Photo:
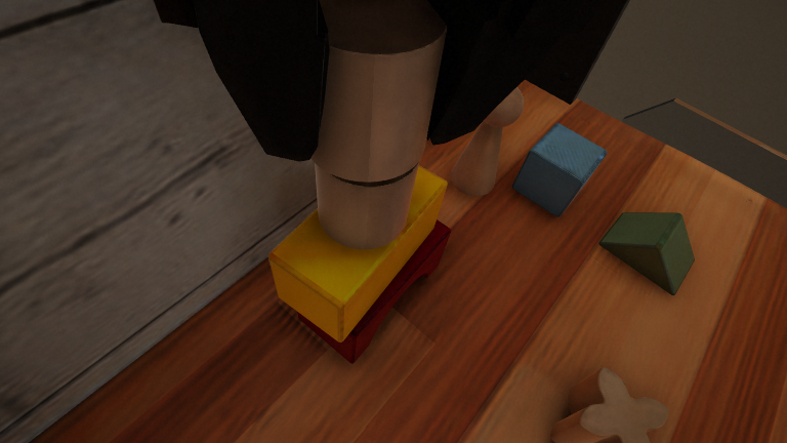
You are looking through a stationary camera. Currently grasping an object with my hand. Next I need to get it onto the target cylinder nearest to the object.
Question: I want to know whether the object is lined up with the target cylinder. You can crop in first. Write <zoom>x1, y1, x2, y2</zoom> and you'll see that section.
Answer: <zoom>190, 0, 530, 340</zoom>
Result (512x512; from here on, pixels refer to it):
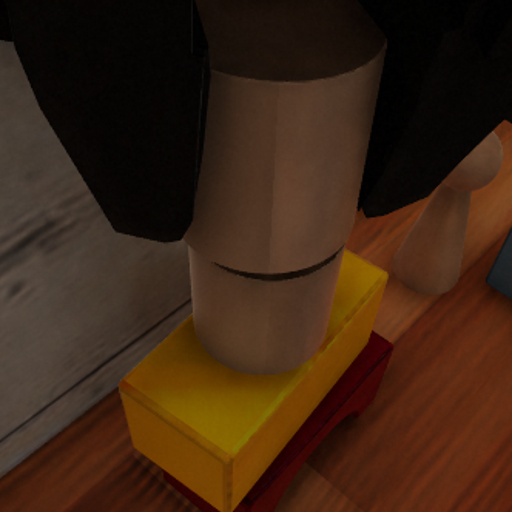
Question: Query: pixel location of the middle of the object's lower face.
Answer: x=264, y=210
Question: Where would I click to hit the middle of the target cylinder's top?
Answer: x=268, y=218
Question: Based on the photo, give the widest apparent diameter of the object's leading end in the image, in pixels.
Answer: 182
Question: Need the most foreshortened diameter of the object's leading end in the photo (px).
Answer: 119
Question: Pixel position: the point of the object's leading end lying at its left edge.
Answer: x=172, y=203
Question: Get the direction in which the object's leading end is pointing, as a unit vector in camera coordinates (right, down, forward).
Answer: [-0.08, 0.63, 0.77]
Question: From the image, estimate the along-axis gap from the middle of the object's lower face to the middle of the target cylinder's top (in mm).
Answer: 8.9
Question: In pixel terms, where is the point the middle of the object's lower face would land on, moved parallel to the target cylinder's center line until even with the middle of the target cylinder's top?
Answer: x=261, y=248
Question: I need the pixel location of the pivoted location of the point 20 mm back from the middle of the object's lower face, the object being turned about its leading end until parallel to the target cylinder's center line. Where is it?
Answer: x=272, y=100
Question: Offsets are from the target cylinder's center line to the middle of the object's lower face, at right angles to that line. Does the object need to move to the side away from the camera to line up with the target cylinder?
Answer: Yes
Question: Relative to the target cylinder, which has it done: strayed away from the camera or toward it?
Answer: toward
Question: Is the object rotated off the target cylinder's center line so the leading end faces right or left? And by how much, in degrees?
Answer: 1.4 degrees right
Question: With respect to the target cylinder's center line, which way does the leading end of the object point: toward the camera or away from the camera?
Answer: Toward
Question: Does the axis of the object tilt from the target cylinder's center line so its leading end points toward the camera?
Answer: Yes
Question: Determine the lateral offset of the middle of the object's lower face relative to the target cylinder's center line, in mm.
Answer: 7.4
